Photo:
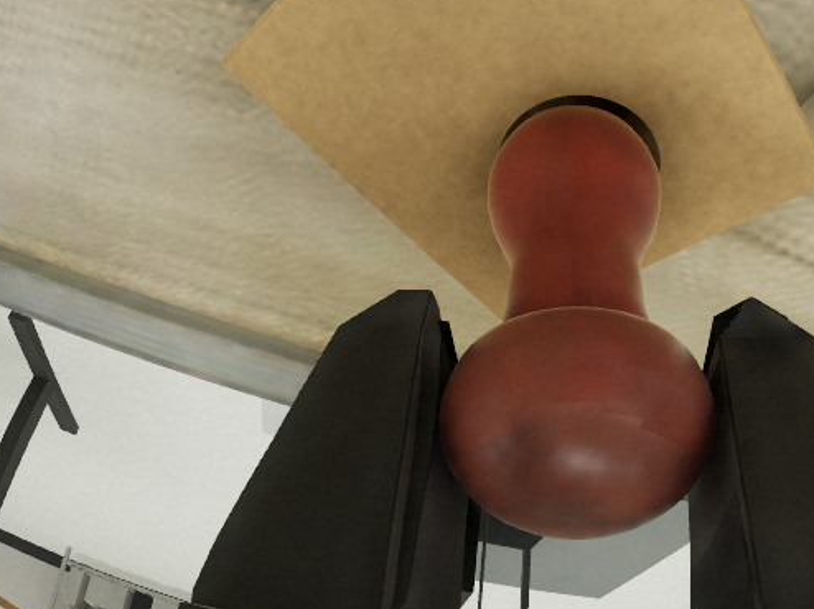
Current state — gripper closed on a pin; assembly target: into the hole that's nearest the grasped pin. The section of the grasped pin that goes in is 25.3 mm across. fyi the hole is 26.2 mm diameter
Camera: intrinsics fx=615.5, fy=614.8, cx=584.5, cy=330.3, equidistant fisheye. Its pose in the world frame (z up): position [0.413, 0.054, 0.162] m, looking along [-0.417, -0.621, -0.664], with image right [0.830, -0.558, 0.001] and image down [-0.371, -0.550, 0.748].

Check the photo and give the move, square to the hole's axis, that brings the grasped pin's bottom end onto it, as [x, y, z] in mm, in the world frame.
[-0.3, -1.9, 0.0]
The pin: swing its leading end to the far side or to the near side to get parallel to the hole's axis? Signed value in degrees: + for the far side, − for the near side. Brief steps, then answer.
Leading end at [574, 168]
50 mm back along its center line: [577, 451]
If it were straight, that would be at [568, 454]
The difference has a component of 2.9 px to the near side
At about 5.06 px/mm, that's 2.9 / 5.06 = 0.6 mm
Its tail end leans asin(0.6 / 50) = 1° that way, so its leading end points to the far side
Final answer: -1
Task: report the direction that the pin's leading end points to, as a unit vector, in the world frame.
[-0.02, 0.00, -1.00]
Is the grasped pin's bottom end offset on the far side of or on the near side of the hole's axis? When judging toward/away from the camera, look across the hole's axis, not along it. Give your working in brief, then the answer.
Leading end at [574, 168], hole at [579, 167]
Gap along the axis ≈ 3.1 mm
Pushed straight in, it lands at [574, 158]
Its miss has a component of 8.9 px to the near side
Scale that way ≈ 5.19 px/mm
Offset = 8.9 / 5.19 = 1.7 mm
Final answer: near side
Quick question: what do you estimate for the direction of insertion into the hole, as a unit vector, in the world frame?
[0.00, 0.00, -1.00]
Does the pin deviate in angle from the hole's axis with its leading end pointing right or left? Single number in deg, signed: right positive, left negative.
-1
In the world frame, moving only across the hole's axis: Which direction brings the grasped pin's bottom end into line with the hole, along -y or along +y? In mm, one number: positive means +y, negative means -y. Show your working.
Move right ≈ 0.8 mm, along [0.82, -0.58, 0.00]
Move to the far side ≈ 1.7 mm, along [-0.58, -0.82, 0.00]
y: 0.8 × -0.58 + 1.7 × -0.82 = -1.9 mm
Final answer: -1.9
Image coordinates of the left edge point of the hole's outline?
[498, 166]
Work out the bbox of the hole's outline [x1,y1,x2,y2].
[498, 95, 660, 229]
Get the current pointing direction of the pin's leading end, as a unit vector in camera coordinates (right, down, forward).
[-0.02, -0.74, 0.67]
